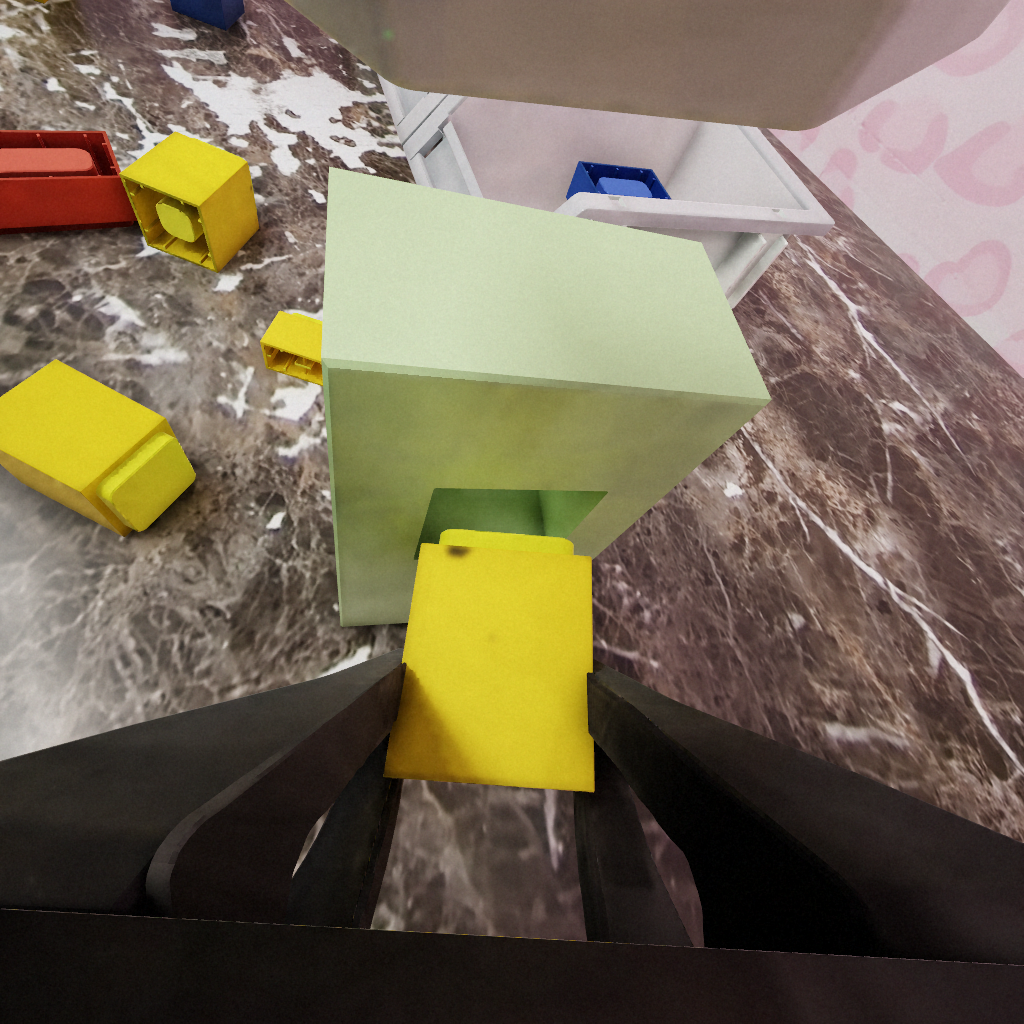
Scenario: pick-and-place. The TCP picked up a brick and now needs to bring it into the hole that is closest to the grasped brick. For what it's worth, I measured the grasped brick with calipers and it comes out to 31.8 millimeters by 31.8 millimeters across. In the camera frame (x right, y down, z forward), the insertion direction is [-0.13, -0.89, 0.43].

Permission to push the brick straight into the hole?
Not yet. Swing the brick's back end 11 deg to the right and 3 deg away from the viewer, pivoting on its leading end. Twist it 13 deg clockwise, as seen from its back end. Move the brick 2 mm away from the viewer. Then guide it straight in.
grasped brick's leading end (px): (505, 558)
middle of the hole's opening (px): (502, 528)
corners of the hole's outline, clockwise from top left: (433, 487), (609, 491), (549, 556), (413, 559)
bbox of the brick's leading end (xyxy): [439, 526, 576, 584]
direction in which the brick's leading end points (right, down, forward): [0.06, -0.88, 0.47]
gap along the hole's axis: 8 mm
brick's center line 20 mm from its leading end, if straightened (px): (517, 651)
